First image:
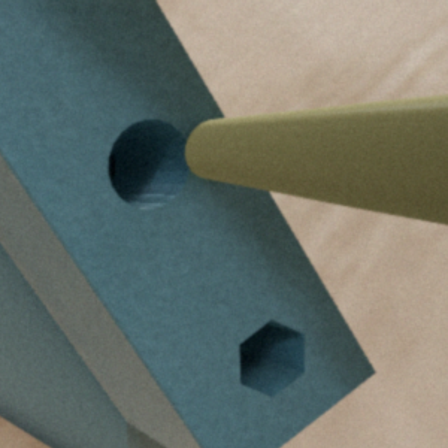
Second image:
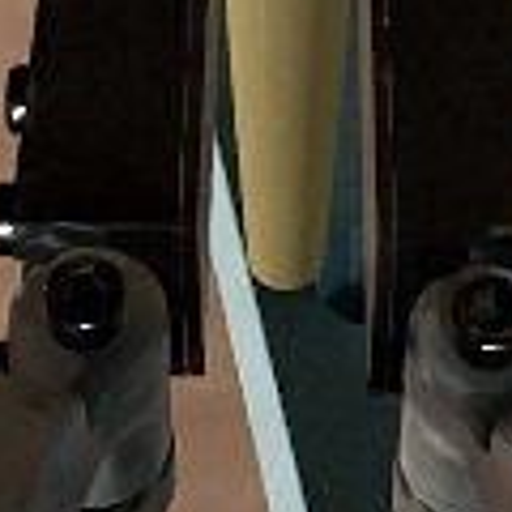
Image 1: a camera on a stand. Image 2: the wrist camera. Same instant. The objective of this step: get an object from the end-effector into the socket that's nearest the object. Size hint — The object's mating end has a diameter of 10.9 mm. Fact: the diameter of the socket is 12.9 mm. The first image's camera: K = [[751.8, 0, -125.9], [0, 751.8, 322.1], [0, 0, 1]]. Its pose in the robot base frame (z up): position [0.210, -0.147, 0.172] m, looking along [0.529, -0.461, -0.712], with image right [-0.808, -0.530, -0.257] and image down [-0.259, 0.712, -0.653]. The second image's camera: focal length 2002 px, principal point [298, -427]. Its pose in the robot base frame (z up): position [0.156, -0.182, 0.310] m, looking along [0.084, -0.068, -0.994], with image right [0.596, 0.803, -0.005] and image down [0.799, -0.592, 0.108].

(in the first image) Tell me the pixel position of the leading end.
[211, 149]
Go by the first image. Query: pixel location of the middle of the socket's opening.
[149, 164]
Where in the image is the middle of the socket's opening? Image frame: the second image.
[372, 273]
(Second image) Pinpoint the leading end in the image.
[286, 256]
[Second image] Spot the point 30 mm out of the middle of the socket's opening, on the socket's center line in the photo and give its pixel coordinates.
[377, 107]
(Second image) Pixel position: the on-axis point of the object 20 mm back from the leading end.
[287, 139]
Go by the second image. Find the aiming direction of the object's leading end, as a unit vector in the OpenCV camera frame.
[-0.01, 0.82, 0.57]
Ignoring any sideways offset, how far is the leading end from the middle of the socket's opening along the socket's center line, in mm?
0.4 mm
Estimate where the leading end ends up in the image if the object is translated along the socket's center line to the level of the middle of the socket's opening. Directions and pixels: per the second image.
[286, 258]
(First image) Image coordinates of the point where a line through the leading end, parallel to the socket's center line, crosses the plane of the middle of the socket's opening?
[210, 149]
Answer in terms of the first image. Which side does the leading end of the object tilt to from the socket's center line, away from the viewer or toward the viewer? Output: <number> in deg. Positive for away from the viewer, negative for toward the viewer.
0
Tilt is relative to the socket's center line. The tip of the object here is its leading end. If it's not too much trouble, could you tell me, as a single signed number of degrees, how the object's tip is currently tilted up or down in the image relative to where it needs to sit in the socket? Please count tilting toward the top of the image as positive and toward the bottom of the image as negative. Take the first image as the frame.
+4°
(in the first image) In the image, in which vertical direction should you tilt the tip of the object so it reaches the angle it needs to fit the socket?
Down
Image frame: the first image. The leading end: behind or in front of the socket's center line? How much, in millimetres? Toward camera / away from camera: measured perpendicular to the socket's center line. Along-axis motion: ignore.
9.6 mm behind
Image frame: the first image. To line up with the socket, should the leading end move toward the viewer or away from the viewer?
Toward
